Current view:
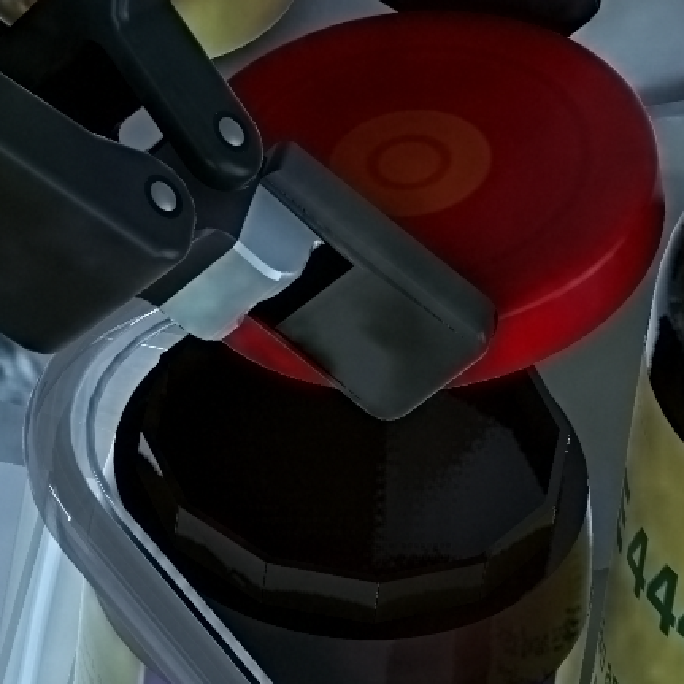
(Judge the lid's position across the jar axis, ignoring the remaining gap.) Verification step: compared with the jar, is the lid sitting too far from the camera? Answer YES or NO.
NO
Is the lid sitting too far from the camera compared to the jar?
No
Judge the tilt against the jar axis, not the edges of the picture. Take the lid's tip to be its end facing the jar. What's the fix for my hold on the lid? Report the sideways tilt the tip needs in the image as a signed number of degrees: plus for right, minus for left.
-12°
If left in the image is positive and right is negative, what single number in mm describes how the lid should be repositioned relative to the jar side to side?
+3.9 mm
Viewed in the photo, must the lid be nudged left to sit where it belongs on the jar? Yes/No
Yes
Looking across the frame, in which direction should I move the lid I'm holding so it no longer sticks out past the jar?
To the left.
